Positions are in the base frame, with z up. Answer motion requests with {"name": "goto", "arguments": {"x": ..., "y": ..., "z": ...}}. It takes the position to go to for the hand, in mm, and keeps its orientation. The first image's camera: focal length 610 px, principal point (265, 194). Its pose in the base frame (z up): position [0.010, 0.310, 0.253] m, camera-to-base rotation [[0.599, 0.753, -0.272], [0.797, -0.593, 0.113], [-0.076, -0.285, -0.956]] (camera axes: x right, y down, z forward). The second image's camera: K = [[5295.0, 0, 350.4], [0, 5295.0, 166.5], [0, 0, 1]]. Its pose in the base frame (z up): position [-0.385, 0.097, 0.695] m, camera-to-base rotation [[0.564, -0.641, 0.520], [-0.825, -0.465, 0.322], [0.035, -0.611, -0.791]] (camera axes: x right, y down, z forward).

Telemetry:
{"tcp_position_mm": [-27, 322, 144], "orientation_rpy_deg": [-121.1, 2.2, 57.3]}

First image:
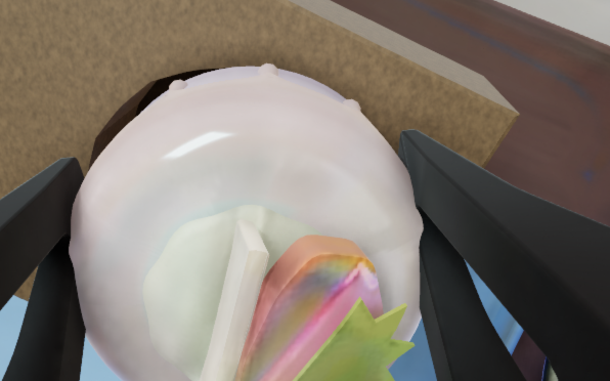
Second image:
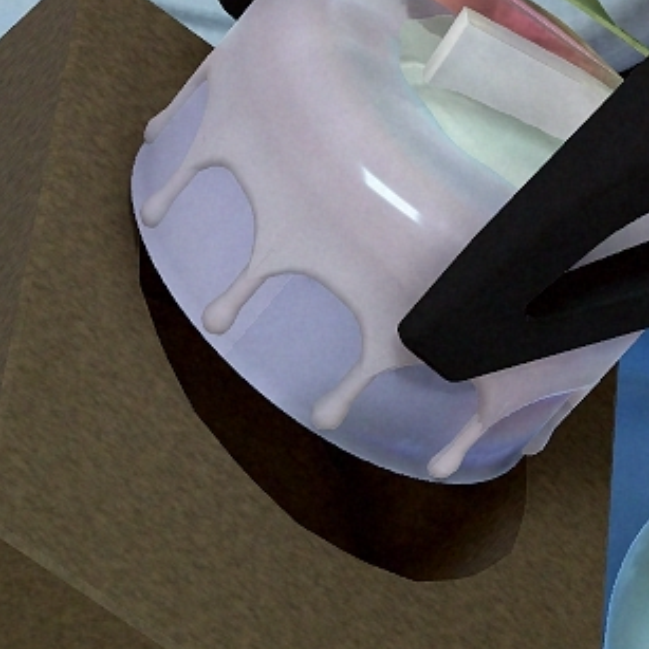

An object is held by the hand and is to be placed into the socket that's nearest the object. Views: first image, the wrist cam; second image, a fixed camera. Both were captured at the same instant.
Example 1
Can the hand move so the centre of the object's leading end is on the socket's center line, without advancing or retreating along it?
{"name": "goto", "arguments": {"x": -30, "y": 315, "z": 142}}
